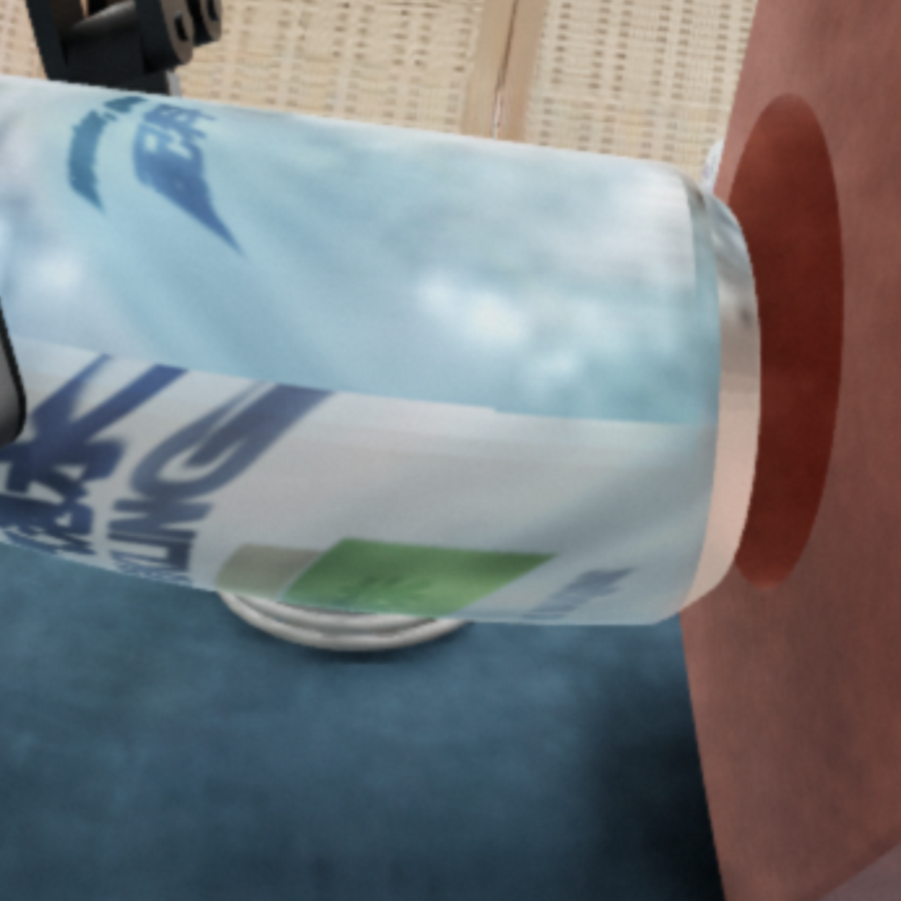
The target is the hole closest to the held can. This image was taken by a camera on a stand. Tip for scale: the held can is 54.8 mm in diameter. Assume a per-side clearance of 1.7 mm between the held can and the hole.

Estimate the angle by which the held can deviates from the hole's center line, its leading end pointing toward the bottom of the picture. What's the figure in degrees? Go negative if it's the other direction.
0

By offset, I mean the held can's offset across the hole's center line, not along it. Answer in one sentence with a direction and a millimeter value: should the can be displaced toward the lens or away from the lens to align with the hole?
It should be displaced 5.1 mm toward the lens.

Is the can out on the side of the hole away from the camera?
Yes

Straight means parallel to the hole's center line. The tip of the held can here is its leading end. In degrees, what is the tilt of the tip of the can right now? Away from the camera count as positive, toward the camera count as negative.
+4°

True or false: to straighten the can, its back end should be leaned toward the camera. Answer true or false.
false

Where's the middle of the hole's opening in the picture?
(756, 339)

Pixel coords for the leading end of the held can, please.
(698, 395)

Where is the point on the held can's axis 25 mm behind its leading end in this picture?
(490, 381)

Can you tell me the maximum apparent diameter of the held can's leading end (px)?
402

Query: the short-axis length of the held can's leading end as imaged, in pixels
107

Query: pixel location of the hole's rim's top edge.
(768, 103)

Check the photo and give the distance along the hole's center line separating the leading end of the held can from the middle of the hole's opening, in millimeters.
5.7

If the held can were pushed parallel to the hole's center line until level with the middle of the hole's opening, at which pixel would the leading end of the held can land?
(743, 397)

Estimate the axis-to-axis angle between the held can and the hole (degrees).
4
